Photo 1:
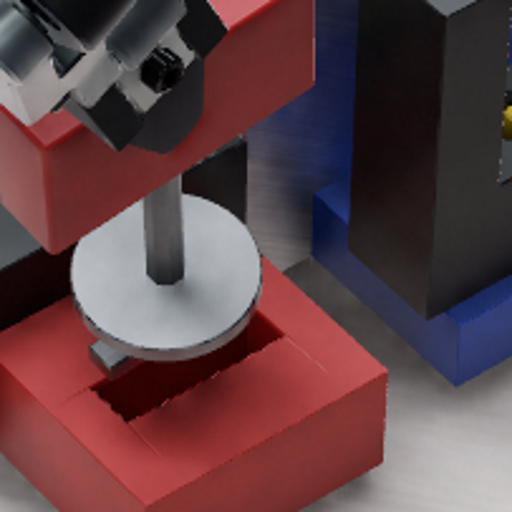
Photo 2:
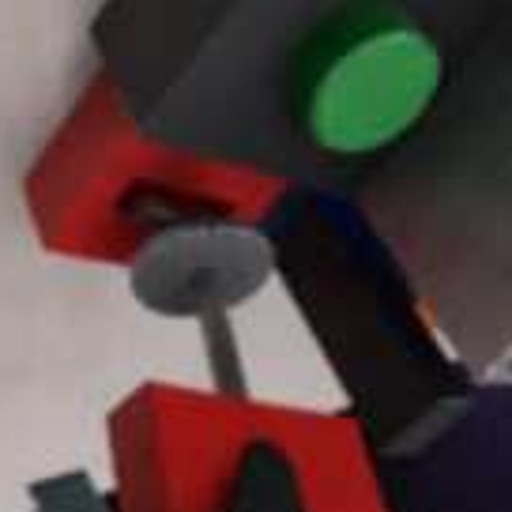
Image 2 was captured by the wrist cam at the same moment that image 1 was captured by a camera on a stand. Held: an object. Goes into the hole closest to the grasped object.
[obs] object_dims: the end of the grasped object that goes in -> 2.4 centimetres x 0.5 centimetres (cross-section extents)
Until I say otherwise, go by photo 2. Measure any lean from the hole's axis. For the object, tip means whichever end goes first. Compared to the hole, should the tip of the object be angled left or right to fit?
Left.
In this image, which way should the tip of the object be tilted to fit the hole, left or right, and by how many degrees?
Left, 10 degrees
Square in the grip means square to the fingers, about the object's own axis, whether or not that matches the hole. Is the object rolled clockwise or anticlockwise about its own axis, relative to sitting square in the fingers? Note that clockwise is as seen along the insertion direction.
clockwise
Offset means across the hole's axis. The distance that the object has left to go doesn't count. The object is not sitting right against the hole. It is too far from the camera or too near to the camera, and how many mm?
Too near to the camera, by 3 mm.
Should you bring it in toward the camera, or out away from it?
Out away from it
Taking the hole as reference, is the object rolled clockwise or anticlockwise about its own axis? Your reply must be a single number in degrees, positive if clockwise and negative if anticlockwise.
-1
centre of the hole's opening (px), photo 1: (188, 361)
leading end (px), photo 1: (169, 331)
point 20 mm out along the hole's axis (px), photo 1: (189, 259)
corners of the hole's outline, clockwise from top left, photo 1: (93, 387), (248, 302), (282, 334), (127, 420)
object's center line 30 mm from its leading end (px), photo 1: (162, 206)
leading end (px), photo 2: (188, 213)
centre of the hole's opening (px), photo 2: (178, 207)
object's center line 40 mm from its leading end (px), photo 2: (232, 395)
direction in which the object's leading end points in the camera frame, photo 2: [-0.14, -0.62, 0.77]
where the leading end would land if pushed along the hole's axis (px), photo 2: (179, 196)
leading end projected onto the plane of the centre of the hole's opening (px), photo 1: (168, 355)
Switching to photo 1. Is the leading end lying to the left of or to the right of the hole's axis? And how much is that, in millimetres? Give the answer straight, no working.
left, 3 mm
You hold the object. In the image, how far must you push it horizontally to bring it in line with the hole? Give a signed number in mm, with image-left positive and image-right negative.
-3 mm
